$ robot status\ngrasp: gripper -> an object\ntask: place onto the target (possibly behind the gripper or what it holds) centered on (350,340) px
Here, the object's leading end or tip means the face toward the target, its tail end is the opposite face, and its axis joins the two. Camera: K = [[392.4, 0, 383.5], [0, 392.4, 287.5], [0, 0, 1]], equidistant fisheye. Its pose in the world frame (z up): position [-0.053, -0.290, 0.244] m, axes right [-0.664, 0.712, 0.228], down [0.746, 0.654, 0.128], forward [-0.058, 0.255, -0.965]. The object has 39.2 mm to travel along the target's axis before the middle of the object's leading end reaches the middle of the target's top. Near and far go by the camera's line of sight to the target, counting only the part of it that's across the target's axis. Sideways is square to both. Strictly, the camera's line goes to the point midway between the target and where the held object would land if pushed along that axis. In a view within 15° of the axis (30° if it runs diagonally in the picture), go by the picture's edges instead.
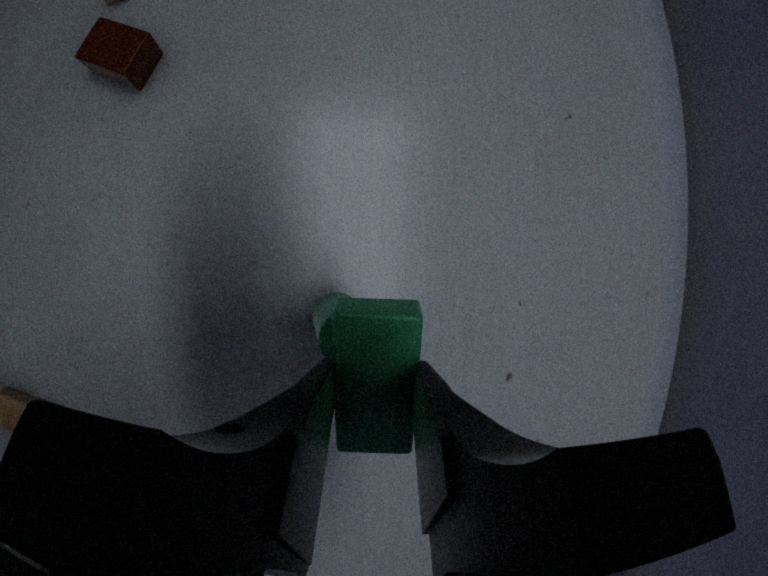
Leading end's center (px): (376, 369)
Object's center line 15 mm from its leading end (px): (375, 391)
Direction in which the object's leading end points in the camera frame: [0.01, -0.33, 0.94]
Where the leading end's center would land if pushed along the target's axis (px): (359, 343)
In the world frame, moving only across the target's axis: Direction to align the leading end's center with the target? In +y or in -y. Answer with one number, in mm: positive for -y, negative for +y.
4.6
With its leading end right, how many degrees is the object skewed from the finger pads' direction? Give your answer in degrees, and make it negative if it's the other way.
0
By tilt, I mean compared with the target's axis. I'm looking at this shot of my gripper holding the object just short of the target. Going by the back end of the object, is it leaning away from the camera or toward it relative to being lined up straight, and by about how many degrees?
Away from the camera, 4°
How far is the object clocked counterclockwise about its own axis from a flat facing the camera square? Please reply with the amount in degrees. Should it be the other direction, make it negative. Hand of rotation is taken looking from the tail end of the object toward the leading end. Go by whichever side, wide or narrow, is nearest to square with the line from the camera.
1
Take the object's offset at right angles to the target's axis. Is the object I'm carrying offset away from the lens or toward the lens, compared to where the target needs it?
It's offset away from the lens.
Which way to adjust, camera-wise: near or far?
Near.
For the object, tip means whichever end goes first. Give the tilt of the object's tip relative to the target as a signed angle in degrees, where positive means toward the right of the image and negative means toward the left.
+18°
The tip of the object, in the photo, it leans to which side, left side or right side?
right
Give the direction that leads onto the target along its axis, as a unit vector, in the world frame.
[0.00, 0.00, -1.00]
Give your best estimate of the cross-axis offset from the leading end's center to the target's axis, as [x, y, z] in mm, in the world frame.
[1.6, -4.6, 0.0]
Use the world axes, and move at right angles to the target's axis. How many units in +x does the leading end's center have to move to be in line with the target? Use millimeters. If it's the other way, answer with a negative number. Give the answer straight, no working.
1.6
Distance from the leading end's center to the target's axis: 4.8 mm
